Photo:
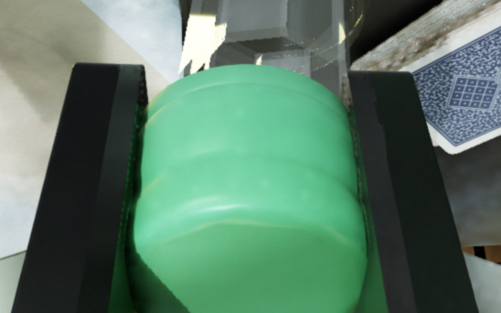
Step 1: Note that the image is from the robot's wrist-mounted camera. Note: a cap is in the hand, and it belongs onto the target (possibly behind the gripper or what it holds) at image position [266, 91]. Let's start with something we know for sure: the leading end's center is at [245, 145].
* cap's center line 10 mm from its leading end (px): [246, 216]
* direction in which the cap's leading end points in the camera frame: [-0.03, -0.72, 0.69]
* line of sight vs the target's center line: 47.4°
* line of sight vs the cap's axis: 47.8°
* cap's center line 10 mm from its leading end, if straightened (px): [239, 220]
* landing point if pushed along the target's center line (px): [249, 109]
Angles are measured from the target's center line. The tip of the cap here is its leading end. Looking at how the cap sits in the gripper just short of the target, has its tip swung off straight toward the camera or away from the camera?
Its tip has swung 4.4° away from the camera.
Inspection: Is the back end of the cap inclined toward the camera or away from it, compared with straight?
The back end is inclined 4.4° toward the camera.
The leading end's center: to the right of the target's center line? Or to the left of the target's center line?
left
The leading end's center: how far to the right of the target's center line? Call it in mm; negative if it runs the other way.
-1.9
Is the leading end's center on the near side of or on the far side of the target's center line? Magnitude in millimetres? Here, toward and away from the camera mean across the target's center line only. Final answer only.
3.5 mm to the far side
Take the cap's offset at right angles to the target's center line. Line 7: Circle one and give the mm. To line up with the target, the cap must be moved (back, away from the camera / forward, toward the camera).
Forward, toward the camera, 3.5 mm
